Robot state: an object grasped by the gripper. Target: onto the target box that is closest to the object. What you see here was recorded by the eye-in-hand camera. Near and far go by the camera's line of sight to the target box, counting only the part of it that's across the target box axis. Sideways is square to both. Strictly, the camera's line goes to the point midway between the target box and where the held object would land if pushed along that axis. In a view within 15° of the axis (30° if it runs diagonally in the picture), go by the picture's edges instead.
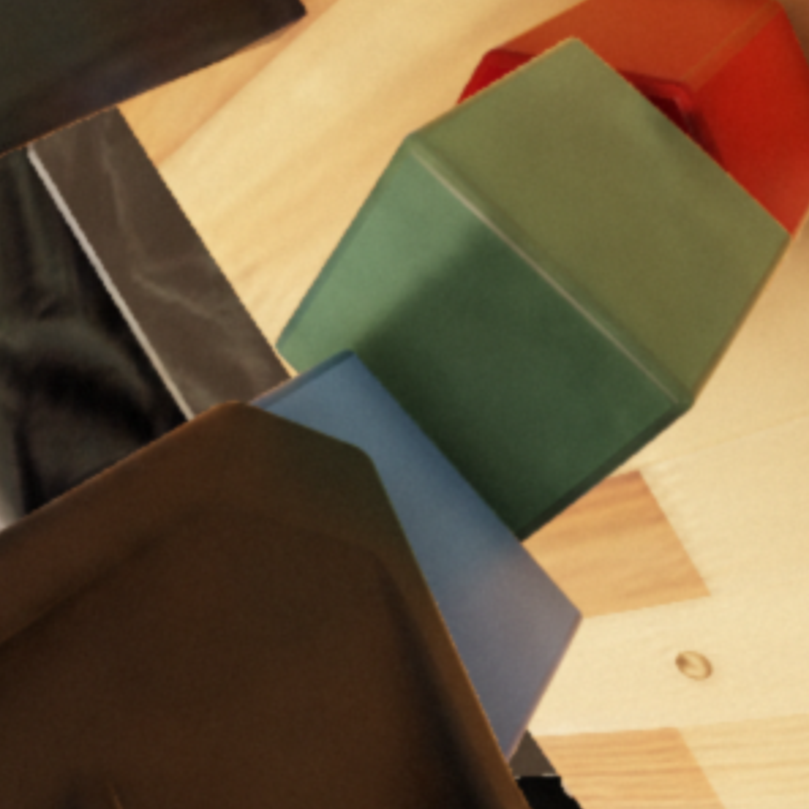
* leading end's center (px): (361, 567)
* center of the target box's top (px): (453, 376)
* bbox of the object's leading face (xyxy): [165, 340, 591, 754]
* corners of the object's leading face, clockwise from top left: (165, 519), (351, 340), (591, 615), (367, 754)
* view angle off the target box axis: 46°
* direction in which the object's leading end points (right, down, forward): [0.49, -0.17, 0.86]
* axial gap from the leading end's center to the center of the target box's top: 6.7 mm
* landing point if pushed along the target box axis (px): (403, 524)

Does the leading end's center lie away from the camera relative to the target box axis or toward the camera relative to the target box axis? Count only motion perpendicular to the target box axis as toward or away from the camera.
away

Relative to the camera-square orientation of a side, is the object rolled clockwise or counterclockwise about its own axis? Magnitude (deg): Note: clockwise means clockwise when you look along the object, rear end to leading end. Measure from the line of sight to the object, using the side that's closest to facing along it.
6° clockwise

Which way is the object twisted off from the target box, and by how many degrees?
Clockwise, 4°

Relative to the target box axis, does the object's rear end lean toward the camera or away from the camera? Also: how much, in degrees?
21° toward
